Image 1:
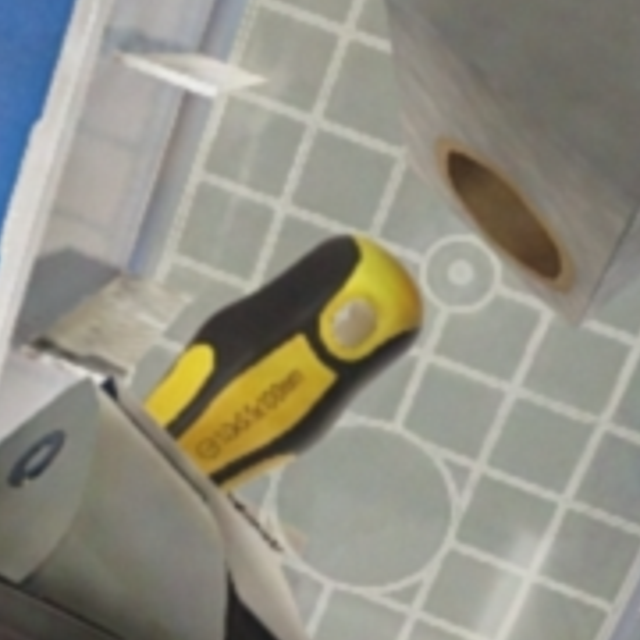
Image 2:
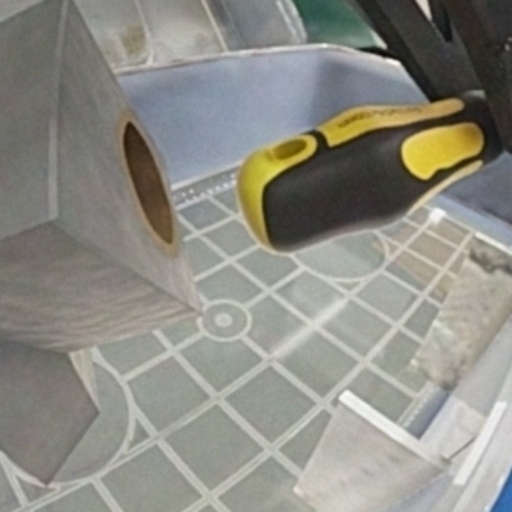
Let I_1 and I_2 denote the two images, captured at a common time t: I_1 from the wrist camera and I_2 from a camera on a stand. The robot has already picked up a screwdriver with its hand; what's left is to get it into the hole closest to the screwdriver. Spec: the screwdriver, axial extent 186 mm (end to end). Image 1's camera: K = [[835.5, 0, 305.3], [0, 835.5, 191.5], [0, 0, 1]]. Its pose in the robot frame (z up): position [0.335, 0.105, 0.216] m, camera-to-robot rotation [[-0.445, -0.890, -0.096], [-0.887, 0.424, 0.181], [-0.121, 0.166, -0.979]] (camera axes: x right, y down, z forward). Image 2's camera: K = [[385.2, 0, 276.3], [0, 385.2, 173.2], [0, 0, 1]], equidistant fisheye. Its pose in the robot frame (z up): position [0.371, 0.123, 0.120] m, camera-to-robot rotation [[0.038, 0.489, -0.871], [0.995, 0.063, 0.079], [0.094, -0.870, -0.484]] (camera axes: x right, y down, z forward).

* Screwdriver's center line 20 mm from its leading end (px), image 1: [314, 338]
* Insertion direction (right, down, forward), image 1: [0.77, -0.62, 0.14]
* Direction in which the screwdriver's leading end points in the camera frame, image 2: [-0.94, 0.32, -0.09]
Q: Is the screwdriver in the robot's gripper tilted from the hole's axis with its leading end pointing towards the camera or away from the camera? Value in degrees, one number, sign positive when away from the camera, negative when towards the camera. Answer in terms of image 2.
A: 0.2
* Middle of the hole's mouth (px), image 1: [501, 215]
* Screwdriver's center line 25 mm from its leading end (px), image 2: [345, 177]
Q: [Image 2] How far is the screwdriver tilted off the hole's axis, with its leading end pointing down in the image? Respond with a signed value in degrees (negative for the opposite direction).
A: -0.5
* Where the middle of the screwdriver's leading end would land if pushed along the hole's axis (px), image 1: [467, 210]
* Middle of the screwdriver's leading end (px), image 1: [401, 265]
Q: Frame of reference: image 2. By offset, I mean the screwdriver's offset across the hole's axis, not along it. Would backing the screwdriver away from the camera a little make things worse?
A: Yes
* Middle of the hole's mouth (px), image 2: [149, 182]
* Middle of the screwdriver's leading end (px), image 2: [240, 213]
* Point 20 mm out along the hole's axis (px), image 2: [240, 150]
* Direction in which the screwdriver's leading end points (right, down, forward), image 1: [0.77, -0.62, 0.13]
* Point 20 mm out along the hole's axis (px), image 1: [408, 294]
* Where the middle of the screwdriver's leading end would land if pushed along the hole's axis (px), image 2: [175, 236]
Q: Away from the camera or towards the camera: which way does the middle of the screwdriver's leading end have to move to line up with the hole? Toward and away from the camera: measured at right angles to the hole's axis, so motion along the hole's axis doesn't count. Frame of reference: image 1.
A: Towards
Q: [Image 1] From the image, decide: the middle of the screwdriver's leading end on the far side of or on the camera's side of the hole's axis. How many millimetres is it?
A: 13.4 mm to the far side
